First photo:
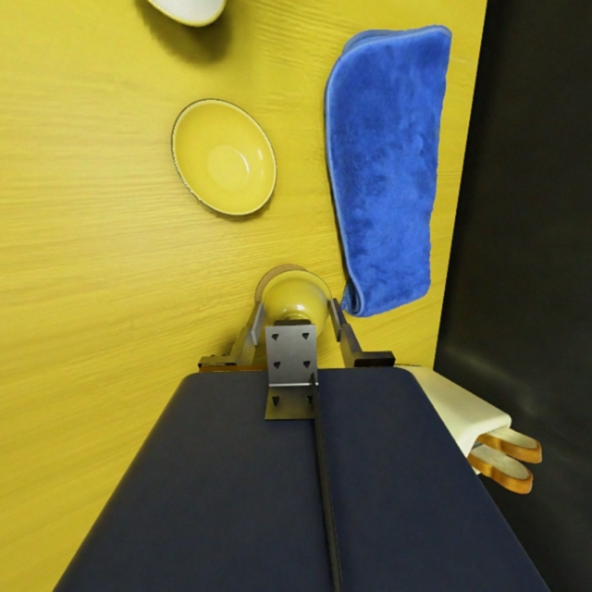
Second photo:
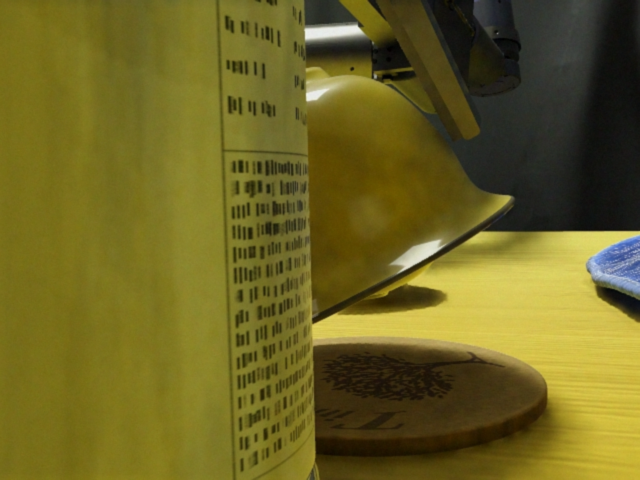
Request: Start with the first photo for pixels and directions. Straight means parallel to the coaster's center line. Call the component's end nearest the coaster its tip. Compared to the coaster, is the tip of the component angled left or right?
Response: Right.

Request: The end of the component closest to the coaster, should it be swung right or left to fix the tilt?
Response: It should be swung left.

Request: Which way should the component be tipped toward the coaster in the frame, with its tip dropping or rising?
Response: dropping

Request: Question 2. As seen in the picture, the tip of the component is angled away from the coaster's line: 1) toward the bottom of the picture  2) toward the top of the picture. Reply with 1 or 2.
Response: 2

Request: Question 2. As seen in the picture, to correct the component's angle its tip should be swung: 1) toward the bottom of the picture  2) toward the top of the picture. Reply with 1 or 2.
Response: 1

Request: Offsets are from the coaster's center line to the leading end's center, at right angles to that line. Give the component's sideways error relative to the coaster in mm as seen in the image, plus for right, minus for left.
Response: -0.8 mm
